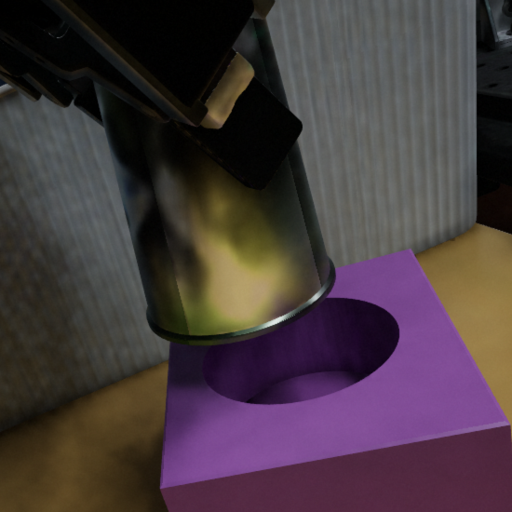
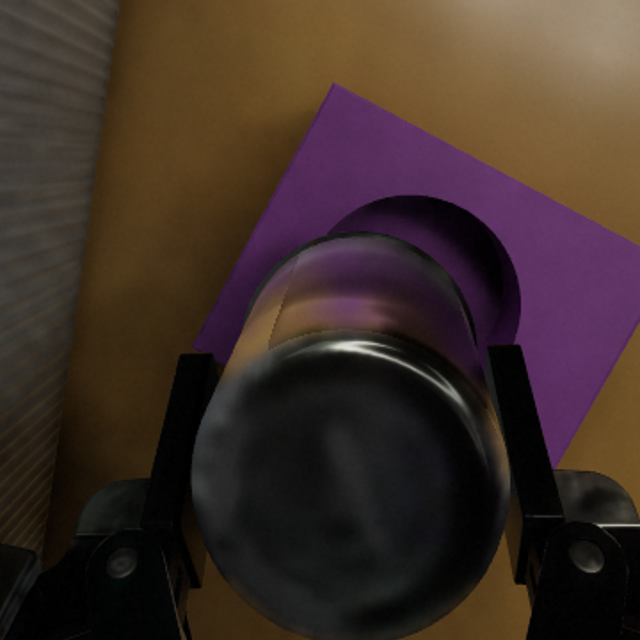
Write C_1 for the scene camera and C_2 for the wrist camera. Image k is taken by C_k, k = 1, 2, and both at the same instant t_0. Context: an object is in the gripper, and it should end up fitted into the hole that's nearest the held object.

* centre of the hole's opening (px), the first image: (295, 347)
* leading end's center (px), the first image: (237, 293)
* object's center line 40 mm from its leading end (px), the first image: (211, 188)
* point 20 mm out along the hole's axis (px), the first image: (284, 298)
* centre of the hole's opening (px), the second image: (410, 303)
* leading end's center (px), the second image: (357, 348)
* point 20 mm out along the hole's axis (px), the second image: (413, 317)
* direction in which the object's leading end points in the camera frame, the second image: [0.06, 0.00, 1.00]
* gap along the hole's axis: 21.5 mm
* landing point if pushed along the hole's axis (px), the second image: (360, 330)
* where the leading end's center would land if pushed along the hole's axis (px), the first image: (251, 343)

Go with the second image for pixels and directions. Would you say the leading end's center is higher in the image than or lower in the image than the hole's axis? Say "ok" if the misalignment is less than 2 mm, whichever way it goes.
lower

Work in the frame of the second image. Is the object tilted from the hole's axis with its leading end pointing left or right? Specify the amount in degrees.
left, 1 degree

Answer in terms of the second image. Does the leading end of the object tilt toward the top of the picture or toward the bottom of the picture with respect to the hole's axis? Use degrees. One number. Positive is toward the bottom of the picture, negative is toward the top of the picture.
1

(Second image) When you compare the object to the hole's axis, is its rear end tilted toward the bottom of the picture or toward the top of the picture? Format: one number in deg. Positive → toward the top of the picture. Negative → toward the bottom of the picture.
1

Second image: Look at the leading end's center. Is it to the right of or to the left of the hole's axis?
left

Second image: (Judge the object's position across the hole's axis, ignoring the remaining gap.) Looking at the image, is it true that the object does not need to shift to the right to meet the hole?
No

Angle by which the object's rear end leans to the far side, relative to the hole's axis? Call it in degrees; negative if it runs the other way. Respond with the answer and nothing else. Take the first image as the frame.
-1

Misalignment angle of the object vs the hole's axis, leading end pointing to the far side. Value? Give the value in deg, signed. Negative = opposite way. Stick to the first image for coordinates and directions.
1
